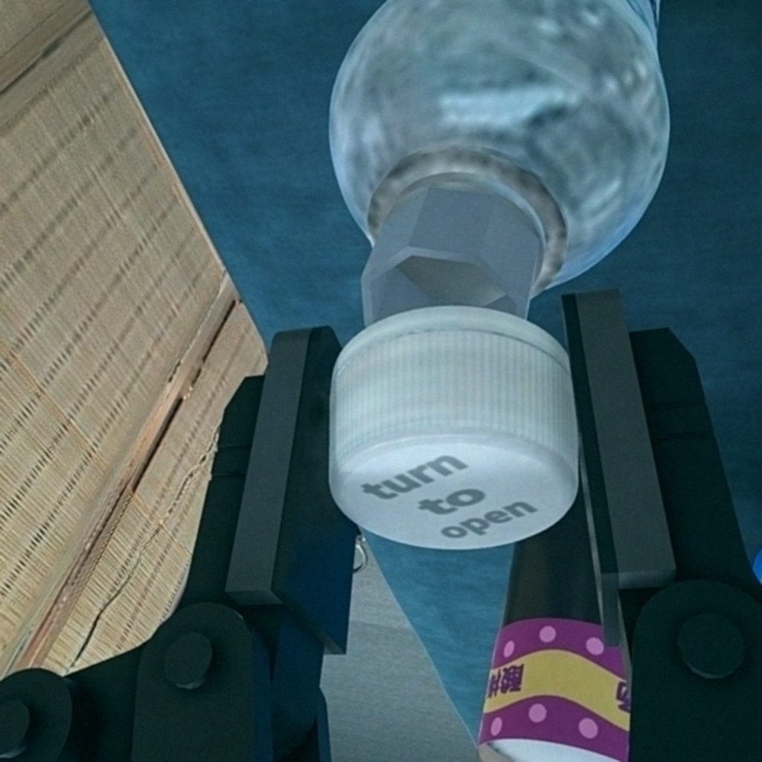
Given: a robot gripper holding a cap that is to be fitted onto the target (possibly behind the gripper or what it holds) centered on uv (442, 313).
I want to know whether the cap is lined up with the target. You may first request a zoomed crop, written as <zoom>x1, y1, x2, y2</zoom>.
<zoom>260, 140, 670, 550</zoom>
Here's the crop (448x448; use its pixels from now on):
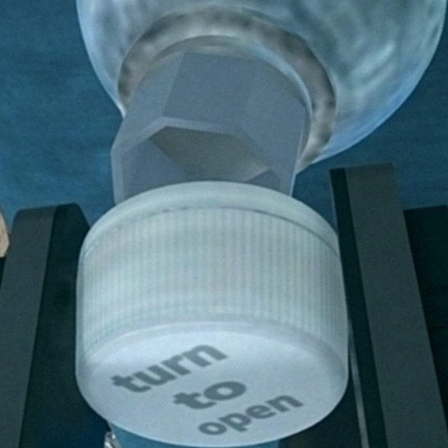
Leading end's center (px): (209,267)
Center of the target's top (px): (199,190)
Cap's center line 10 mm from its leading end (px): (209,339)
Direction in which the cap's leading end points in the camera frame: [0.06, -0.80, 0.60]
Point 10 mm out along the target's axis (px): (183,245)
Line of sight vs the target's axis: 46°
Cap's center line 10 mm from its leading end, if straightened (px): (192,334)
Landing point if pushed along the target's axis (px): (231,183)
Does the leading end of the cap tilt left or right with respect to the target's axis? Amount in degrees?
12° left
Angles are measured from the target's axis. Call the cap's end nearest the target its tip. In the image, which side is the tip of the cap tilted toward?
Left
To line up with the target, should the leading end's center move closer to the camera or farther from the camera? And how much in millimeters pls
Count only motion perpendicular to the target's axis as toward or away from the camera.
2.8 mm farther
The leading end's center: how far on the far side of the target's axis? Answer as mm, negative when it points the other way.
-2.8
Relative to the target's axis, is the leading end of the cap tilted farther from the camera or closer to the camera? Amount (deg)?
1° closer
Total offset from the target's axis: 4.8 mm
